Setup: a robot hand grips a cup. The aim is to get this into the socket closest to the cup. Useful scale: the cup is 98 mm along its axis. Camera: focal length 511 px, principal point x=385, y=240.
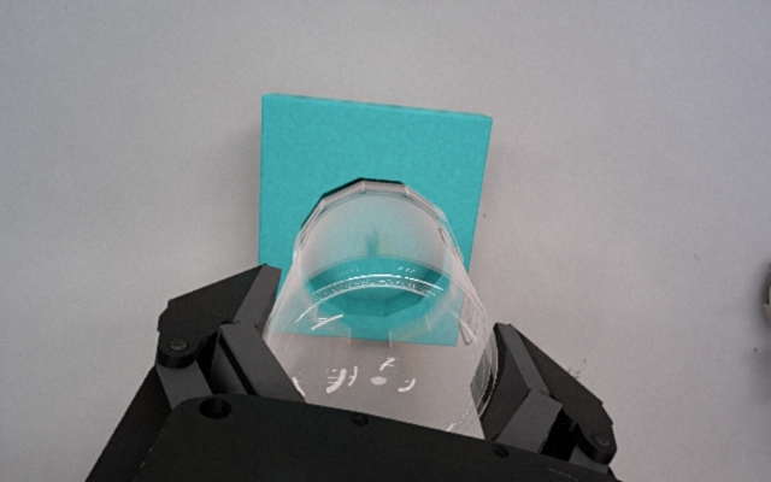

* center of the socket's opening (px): x=372, y=250
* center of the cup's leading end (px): x=376, y=260
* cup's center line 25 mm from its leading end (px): x=377, y=280
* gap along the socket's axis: 23.3 mm
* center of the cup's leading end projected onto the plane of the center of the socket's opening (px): x=377, y=244
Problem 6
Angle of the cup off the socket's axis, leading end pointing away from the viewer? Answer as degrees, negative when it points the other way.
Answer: 0
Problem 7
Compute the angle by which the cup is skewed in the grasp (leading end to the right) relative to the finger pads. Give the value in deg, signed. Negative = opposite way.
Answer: 0
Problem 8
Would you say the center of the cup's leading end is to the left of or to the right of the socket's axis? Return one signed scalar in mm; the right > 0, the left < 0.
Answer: 2.2
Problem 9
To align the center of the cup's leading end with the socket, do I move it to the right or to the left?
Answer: left
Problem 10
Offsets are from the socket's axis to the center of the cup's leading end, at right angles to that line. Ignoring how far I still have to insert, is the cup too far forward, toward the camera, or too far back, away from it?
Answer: It's too far forward.
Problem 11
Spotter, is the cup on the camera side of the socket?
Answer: Yes
